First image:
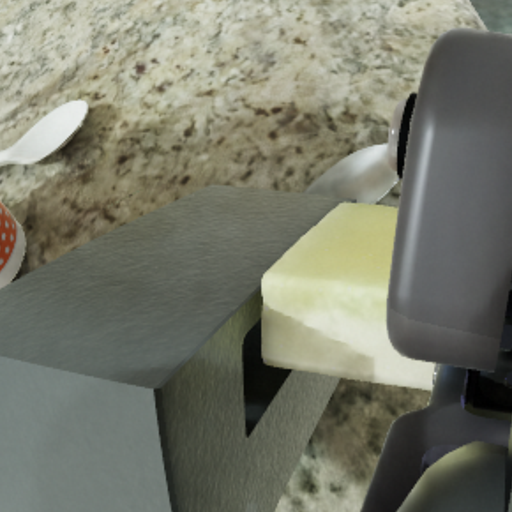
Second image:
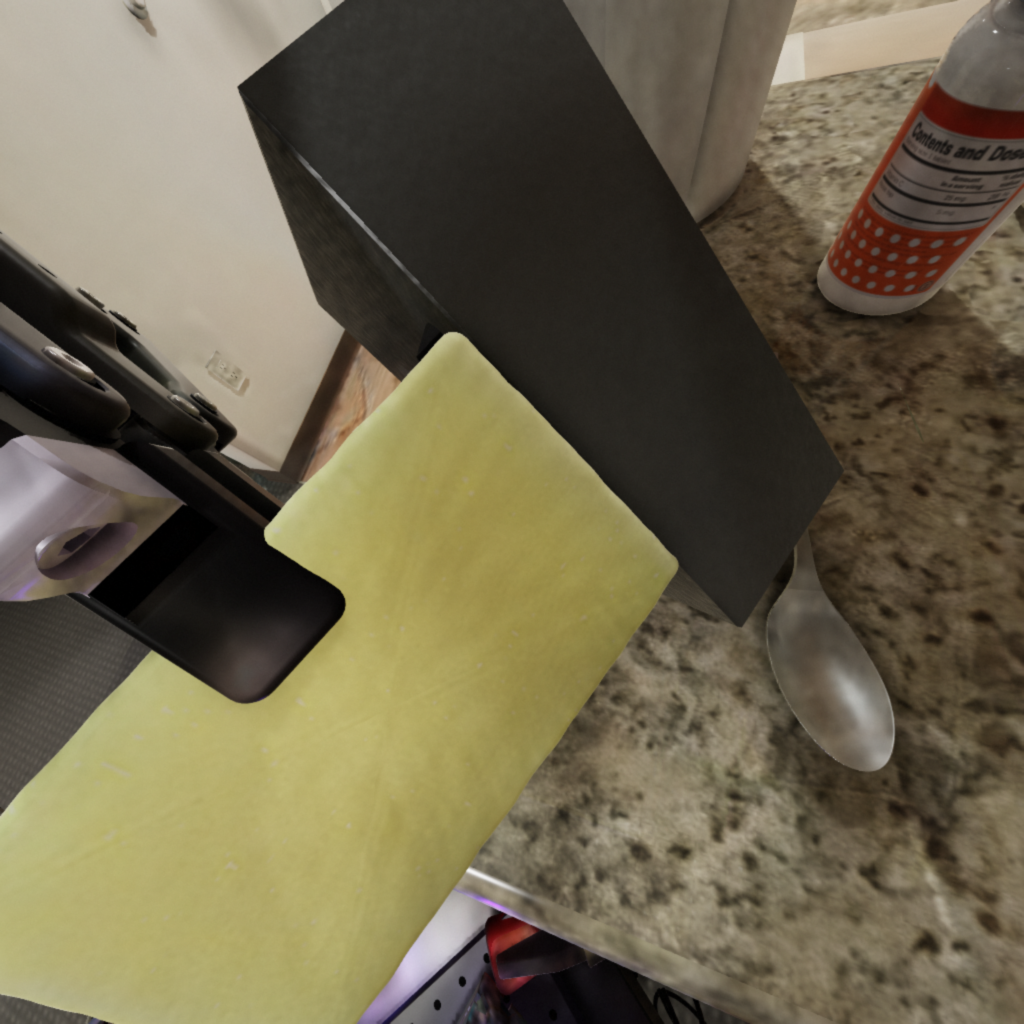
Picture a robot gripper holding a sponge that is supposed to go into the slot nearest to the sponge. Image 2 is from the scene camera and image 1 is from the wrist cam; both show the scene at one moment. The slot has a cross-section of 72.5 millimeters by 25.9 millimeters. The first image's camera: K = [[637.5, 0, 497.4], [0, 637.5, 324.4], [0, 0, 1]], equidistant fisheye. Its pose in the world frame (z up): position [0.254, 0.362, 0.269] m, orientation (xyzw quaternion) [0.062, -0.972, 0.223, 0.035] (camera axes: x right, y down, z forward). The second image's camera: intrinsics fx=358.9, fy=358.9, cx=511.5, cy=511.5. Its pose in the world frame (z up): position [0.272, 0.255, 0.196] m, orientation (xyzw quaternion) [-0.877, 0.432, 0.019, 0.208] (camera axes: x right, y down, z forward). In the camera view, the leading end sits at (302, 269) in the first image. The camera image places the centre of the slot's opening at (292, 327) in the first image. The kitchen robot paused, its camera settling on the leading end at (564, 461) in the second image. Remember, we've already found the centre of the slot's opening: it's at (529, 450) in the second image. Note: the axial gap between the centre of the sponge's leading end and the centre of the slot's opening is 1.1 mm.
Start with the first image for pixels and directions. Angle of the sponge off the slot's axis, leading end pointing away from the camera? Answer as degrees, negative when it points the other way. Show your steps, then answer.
Leading end at (302, 269)
10 mm back along its center line: (338, 274)
If it were straight, that would be at (338, 274)
The difference has a component of 0.0 px towards the camera
At about 0.84 px/mm, that's 0.0 / 0.84 = 0.0 mm
Its rear end leans asin(0.0 / 10) = 0° that way
Answer: 0
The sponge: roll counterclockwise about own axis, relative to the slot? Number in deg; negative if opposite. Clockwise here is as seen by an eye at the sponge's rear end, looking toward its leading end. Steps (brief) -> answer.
Across its leading end, its midline runs from (301, 307) to (303, 230)
Matched to the slot, that would run from (301, 307) to (304, 229)
So it's rolled about 2° counterclockwise
Answer: 2
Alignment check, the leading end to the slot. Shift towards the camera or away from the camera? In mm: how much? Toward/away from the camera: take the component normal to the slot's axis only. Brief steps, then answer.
The first image: leading end at (302, 269), slot at (292, 327)
The second image: leading end at (564, 461), slot at (529, 450)
Let g be the gap along the axis, d the offset away from the first image's camera, and s the offset downward in the first image
s ≈ -15.6 mm
In the first image it looks 0.3 mm out along the axis: 0.96 g + 0.27 d + 0.01 s = 0.3
In the second image it looks 7.6 mm across the axis (right is positive): 0.8 d - 0.61 s = 7.6
Solving: g = 1.1 mm, d = -2.4 mm
Answer: Away, 2.4 mm
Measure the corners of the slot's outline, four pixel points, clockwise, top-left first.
(329, 245), (325, 321), (246, 440), (241, 337)
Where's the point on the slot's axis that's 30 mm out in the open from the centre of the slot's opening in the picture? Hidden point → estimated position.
(401, 343)
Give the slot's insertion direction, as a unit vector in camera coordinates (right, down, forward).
[-0.99, -0.14, -0.04]
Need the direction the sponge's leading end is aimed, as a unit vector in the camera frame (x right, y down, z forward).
[-0.99, -0.14, -0.04]
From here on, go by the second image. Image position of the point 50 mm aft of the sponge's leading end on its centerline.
(416, 643)
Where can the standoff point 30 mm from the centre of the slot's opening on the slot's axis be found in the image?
(455, 539)
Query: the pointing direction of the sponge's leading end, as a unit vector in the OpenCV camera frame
[0.63, -0.77, 0.15]
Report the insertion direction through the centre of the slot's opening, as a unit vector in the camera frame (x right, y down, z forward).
[0.63, -0.77, 0.15]
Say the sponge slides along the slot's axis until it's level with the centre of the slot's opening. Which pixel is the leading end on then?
(567, 457)
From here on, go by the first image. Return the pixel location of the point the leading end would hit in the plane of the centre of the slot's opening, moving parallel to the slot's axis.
(298, 269)
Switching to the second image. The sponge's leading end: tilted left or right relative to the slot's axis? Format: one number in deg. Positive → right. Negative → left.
0
